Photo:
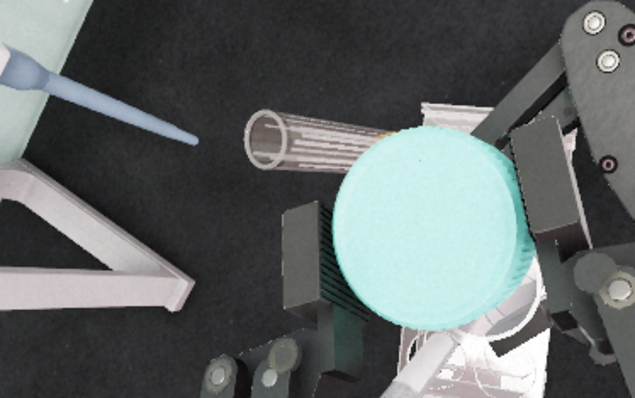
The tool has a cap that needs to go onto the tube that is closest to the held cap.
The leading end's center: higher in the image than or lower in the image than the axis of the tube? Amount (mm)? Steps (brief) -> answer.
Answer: Leading end at [445, 228], tube at [483, 283]
Gap along the axis ≈ 31.4 mm
Pushed straight on, it lands at [472, 226]
Its miss has a component of 57.5 px up in the image
Scale that way ≈ 4.13 px/mm
Offset = 57.5 / 4.13 = 13.9 mm
Answer: 13.9 mm higher
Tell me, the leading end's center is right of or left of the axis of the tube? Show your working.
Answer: Leading end at [445, 228], tube at [483, 283]
Gap along the axis ≈ 31.4 mm
Pushed straight on, it lands at [472, 226]
Its miss has a component of 11.1 px left
Scale that way ≈ 4.09 px/mm
Offset = 11.1 / 4.09 = 2.7 mm
Answer: Left
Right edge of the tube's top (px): [542, 285]
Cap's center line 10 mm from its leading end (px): [428, 229]
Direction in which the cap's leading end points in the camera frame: [0.27, -0.04, 0.96]
